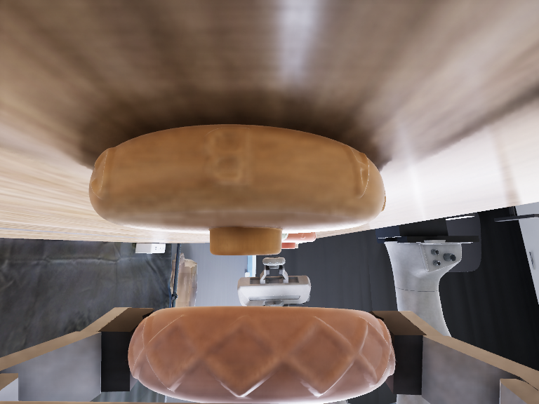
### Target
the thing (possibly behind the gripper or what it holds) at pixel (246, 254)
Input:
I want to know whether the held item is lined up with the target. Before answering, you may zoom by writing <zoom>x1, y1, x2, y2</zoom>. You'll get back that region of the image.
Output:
<zoom>90, 84, 410, 404</zoom>
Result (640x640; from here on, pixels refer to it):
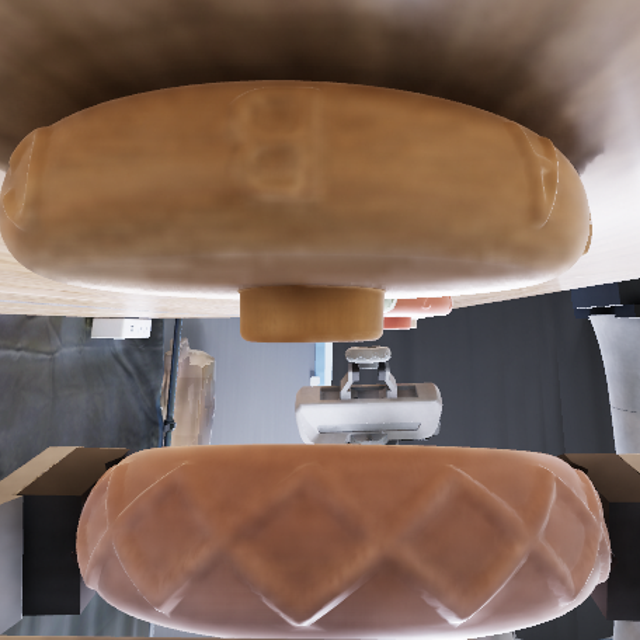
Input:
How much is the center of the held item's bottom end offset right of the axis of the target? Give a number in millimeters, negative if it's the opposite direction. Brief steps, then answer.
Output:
Leading end at [347, 455], target at [312, 340]
Gap along the axis ≈ 19.5 mm
Pushed straight on, it lands at [347, 340]
Its miss has a component of 35.1 px right
Scale that way ≈ 5.49 px/mm
Offset = 35.1 / 5.49 = 6.4 mm
So: 6.4
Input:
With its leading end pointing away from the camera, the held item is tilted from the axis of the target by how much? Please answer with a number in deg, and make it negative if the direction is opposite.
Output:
17
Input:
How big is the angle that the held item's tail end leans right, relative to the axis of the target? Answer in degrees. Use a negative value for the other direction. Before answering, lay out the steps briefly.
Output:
Leading end at [347, 455]
20 mm back along its center line: [345, 603]
If it were straight, that would be at [348, 587]
The difference has a component of 4.6 px left
At about 6.33 px/mm, that's 4.6 / 6.33 = 0.7 mm
Its tail end leans asin(0.7 / 20) = 2° that way, so its leading end points right
So: -2
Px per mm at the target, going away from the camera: 0.3
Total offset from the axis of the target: 6.4 mm
